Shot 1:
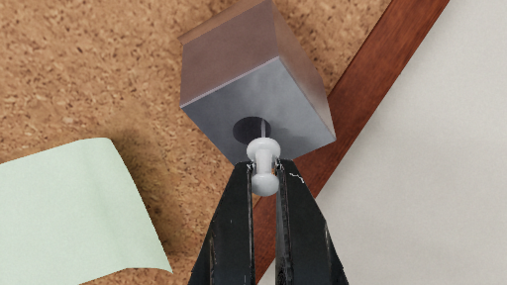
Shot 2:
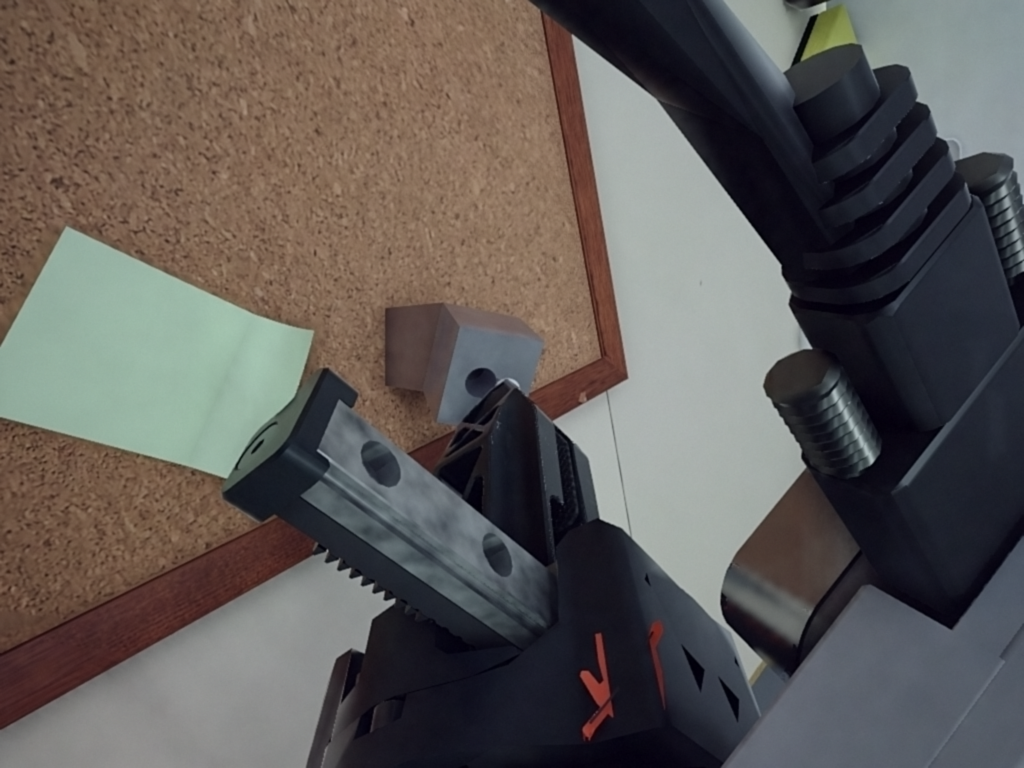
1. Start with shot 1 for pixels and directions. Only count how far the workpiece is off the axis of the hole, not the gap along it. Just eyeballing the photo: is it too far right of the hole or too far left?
It's too far right.

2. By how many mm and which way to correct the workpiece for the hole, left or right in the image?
3.1 mm left

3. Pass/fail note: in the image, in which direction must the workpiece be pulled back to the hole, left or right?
Left

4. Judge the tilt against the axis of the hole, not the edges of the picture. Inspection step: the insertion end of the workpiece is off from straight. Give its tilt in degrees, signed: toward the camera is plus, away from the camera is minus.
-2°

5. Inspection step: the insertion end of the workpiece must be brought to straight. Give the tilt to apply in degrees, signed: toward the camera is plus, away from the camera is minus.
2°

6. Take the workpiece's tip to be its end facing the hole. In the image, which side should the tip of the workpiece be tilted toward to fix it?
Left

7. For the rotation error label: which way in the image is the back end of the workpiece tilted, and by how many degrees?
Left, 3°

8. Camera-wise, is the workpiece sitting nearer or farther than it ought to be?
nearer

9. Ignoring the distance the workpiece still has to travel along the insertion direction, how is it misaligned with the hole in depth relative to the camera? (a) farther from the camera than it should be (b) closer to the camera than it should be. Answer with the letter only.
b
